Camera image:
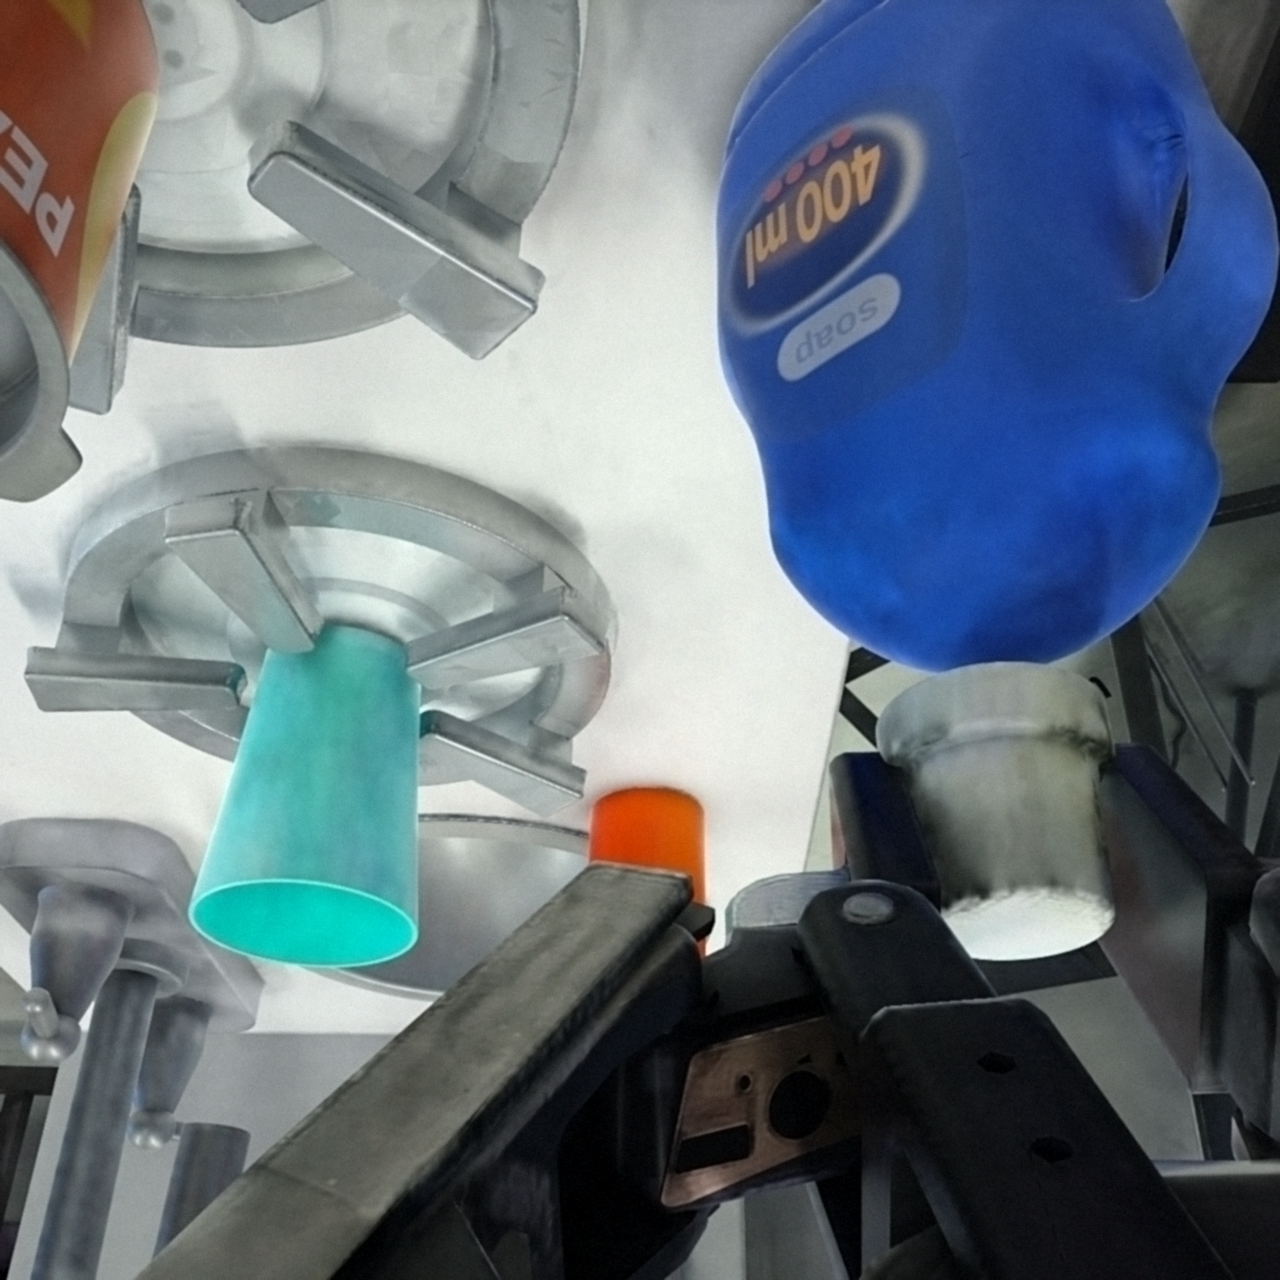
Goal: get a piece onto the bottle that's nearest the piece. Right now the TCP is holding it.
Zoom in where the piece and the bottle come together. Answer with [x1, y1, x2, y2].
[730, 510, 1210, 990]
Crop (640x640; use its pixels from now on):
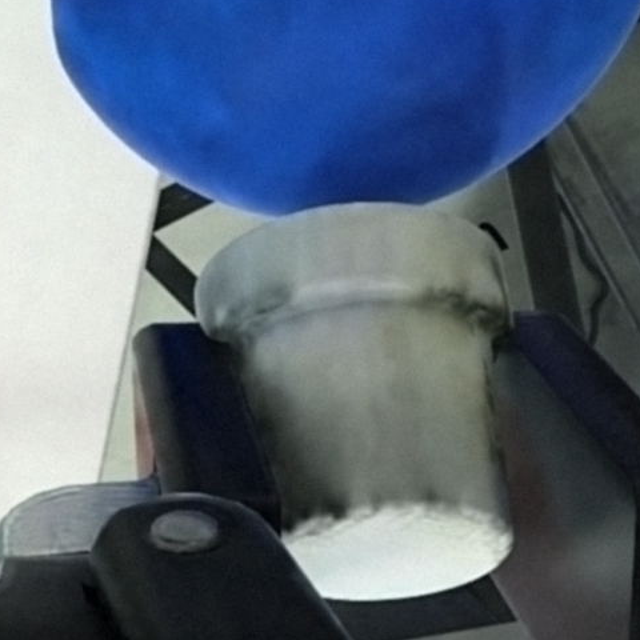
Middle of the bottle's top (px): [392, 174]
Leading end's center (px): [345, 279]
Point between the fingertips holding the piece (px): [344, 426]
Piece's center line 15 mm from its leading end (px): [369, 441]
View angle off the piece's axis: 61°
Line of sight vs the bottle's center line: 57°
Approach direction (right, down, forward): [0.01, -0.83, 0.56]
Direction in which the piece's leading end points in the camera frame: [0.01, -0.84, 0.55]
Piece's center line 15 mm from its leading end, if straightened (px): [368, 440]
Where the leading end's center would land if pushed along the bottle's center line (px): [332, 183]
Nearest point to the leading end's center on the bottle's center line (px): [408, 271]

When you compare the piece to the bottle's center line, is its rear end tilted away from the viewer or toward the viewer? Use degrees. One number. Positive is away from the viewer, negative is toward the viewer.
1
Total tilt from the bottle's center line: 1°
